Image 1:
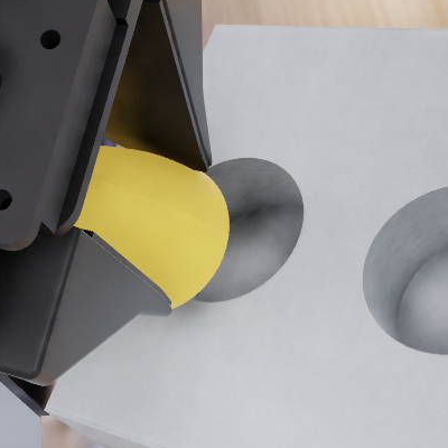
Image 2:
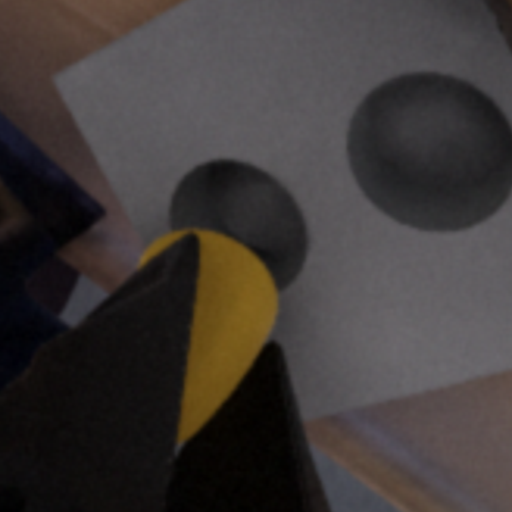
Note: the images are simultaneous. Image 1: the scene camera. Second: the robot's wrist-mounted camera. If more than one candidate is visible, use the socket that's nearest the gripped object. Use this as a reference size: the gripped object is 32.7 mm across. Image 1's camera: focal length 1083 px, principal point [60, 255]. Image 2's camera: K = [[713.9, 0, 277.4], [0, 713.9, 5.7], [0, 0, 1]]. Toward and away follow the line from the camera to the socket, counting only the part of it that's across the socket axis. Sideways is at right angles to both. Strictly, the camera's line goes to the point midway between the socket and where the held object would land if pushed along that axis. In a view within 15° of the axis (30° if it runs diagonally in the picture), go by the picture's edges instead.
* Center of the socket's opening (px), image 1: [226, 228]
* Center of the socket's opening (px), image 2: [236, 230]
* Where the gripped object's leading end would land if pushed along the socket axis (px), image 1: [176, 253]
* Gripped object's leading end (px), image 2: [207, 289]
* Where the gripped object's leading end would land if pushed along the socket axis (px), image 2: [220, 271]
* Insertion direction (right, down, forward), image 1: [0.54, 0.44, 0.71]
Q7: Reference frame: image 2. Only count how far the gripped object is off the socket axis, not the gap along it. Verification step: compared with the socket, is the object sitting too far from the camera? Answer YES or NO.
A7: YES
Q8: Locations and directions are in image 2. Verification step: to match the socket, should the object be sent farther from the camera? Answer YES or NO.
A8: NO
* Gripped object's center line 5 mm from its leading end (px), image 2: [200, 305]
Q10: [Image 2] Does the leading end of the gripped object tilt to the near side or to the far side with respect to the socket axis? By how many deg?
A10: Near side, 1°
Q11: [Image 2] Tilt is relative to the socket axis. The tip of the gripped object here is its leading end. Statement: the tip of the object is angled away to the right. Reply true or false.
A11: false
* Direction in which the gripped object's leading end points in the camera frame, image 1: [0.56, 0.28, 0.78]
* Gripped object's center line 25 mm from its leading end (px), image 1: [95, 199]
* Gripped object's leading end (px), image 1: [159, 238]
